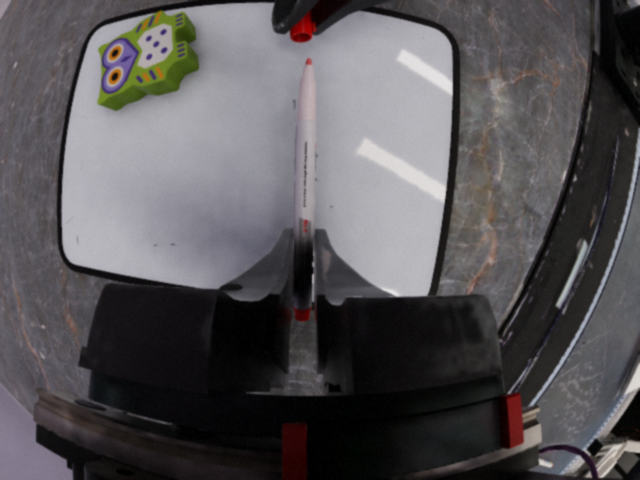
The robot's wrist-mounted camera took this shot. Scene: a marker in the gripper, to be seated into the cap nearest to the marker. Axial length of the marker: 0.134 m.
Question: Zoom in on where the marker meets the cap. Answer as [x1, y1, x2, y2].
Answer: [260, 0, 370, 110]
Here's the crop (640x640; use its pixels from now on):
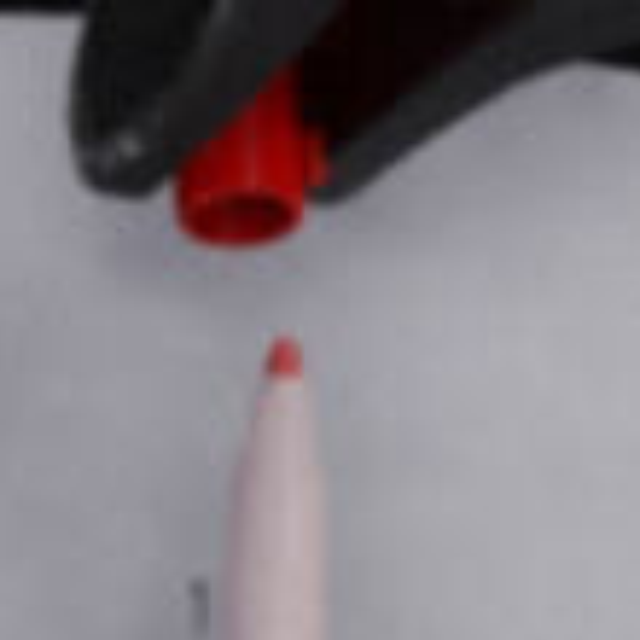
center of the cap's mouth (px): x=241, y=219
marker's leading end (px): x=285, y=339
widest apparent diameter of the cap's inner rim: 108 px
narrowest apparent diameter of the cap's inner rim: 50 px
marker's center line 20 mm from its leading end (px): x=276, y=559
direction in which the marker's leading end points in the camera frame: [0.03, -0.97, -0.25]
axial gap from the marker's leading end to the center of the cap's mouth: 10.2 mm
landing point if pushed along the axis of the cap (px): x=277, y=238

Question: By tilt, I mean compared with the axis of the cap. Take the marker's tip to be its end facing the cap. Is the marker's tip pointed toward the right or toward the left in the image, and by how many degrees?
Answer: Toward the right, 6°

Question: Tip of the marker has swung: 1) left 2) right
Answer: 2

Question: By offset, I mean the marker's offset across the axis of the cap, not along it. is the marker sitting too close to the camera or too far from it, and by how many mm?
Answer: too far from the camera, 4.0 mm
